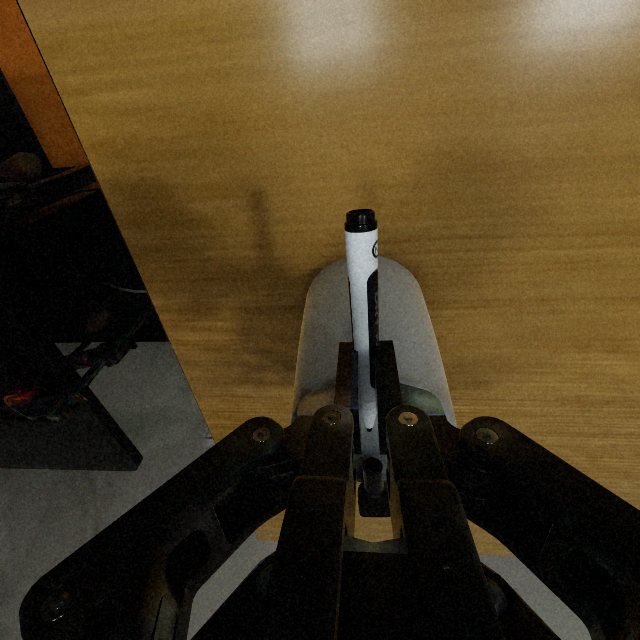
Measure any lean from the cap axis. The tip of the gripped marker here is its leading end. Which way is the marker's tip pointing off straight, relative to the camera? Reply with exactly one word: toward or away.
toward
